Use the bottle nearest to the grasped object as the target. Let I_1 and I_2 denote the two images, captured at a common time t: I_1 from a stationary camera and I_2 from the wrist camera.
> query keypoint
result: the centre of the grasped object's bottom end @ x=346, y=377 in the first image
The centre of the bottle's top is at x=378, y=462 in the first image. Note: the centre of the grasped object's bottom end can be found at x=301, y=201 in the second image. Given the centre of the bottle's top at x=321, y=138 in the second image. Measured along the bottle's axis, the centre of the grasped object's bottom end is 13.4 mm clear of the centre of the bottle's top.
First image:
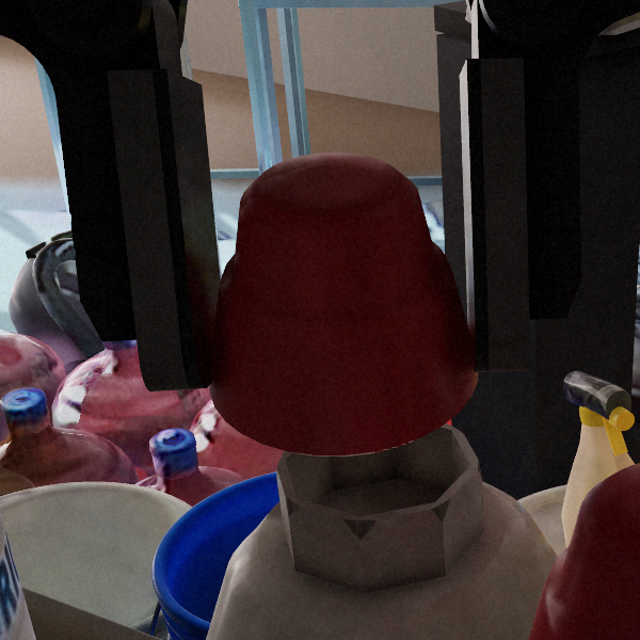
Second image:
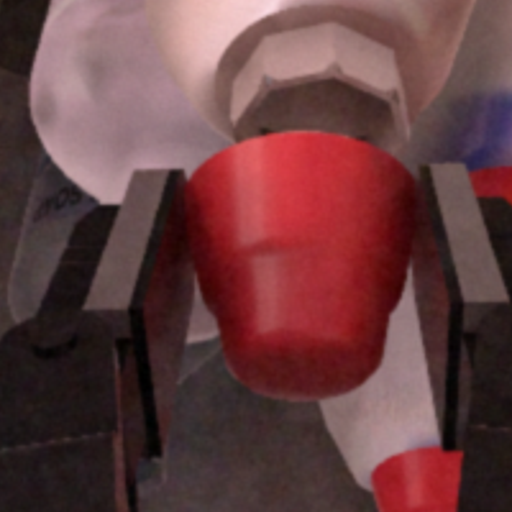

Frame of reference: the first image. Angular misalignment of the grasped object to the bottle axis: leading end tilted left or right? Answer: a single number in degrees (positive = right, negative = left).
0

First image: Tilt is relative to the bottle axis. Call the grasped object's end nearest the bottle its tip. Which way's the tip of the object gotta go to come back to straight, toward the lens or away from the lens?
Toward

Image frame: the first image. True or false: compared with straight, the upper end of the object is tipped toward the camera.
True

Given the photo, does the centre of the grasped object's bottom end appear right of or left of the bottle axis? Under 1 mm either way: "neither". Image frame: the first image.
left

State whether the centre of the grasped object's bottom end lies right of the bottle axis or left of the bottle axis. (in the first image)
left
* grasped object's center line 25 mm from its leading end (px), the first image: x=331, y=207
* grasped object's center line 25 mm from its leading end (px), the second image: x=304, y=353
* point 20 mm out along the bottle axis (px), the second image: x=324, y=235
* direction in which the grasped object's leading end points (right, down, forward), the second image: [-0.03, -0.82, 0.57]
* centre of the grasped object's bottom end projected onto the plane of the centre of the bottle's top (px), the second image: x=300, y=138
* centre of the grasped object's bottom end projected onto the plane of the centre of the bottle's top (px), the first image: x=354, y=462

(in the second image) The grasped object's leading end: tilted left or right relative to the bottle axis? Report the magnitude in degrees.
left, 1°

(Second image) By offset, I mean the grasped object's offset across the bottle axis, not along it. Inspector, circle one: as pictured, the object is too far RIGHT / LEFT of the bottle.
Left
